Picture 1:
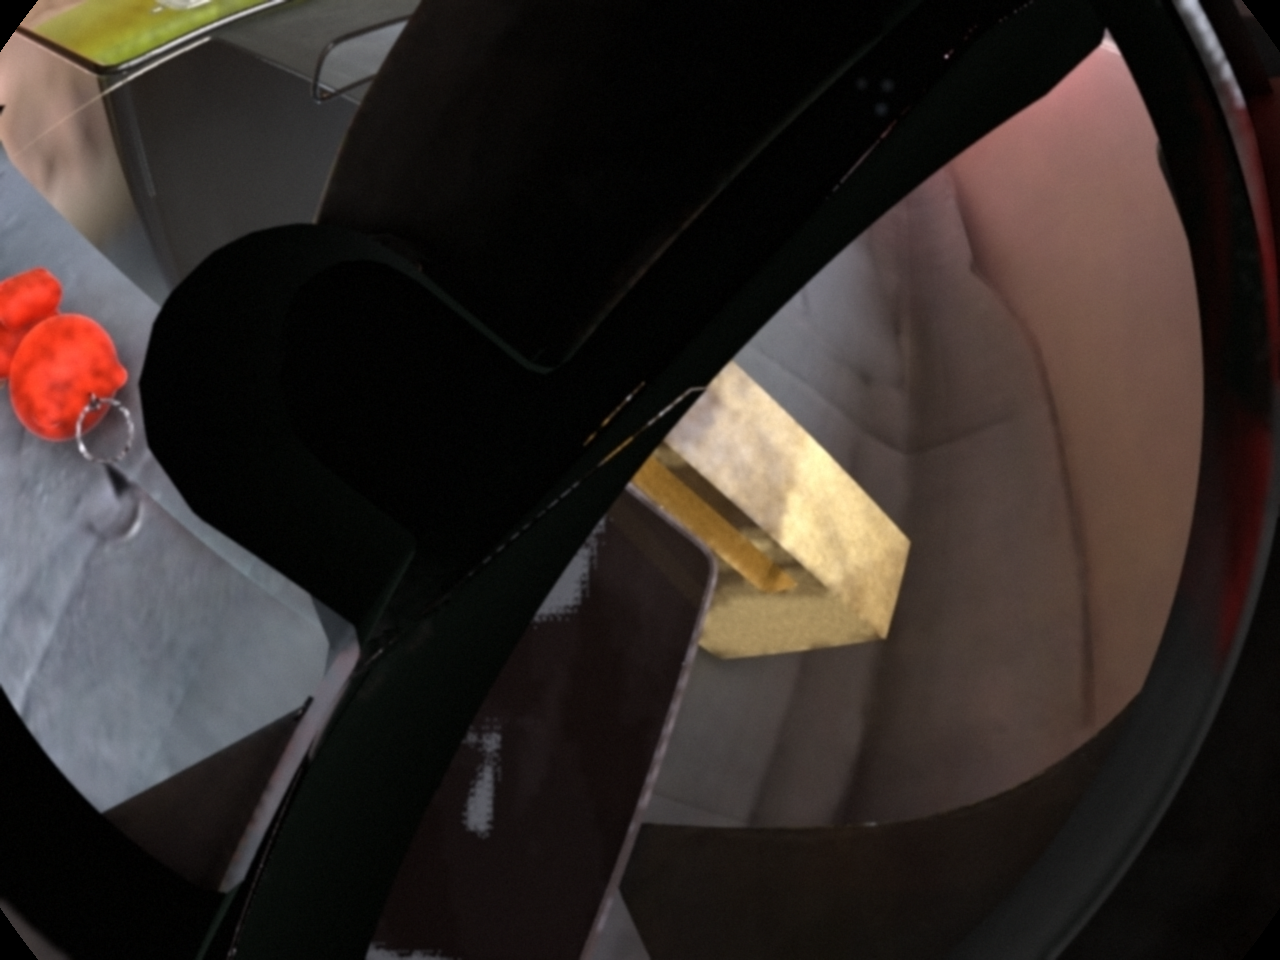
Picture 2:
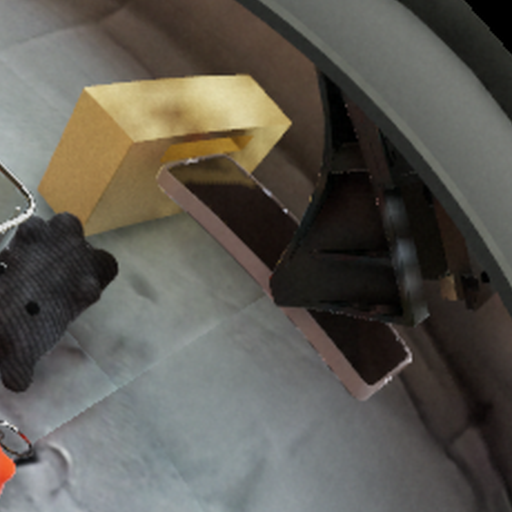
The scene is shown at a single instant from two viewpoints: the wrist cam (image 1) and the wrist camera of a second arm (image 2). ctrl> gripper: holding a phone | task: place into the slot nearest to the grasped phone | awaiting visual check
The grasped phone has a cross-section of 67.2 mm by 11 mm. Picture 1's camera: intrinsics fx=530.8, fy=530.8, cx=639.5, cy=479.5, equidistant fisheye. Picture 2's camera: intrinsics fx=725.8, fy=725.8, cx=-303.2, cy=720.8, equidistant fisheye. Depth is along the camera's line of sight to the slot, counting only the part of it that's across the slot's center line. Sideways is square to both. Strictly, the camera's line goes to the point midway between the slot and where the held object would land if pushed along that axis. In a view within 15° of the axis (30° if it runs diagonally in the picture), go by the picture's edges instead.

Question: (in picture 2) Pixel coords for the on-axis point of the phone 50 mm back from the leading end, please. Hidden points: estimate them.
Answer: (262, 233)
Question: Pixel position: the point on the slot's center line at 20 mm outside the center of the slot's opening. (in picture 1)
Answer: (655, 572)
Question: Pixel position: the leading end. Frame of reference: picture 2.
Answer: (188, 164)
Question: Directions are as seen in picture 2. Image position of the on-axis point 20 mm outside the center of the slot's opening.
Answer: (233, 177)
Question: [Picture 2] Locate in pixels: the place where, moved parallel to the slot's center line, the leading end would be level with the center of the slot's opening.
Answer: (183, 157)
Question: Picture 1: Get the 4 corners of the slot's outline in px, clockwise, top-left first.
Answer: (597, 409), (799, 585), (765, 594), (575, 433)
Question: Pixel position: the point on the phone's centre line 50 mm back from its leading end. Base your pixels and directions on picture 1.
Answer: (545, 663)
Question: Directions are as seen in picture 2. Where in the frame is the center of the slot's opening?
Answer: (208, 147)
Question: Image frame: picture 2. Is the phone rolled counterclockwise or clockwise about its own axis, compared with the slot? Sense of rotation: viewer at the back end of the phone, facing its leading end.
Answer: Clockwise
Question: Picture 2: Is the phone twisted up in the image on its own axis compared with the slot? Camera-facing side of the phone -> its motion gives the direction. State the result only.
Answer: Yes
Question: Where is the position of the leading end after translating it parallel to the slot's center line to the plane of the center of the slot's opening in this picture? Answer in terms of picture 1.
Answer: (631, 478)
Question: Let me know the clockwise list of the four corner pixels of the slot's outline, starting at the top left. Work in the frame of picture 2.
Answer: (170, 145), (254, 134), (242, 150), (158, 162)
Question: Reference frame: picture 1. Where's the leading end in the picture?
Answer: (623, 490)
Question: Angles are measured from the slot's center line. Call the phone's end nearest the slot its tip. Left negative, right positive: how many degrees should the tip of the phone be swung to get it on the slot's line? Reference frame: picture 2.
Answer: 11°
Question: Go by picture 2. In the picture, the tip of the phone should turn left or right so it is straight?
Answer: right
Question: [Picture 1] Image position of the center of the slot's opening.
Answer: (690, 511)
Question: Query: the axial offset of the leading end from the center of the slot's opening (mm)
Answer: 4.3 mm
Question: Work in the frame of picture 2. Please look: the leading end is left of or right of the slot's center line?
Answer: Left
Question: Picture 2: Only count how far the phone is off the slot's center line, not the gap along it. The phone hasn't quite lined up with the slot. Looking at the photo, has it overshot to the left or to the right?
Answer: It has overshot to the left.
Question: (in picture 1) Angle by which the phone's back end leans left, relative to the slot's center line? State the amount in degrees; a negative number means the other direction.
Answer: -9
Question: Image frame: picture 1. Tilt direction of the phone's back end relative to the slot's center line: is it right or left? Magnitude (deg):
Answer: Right, 9°
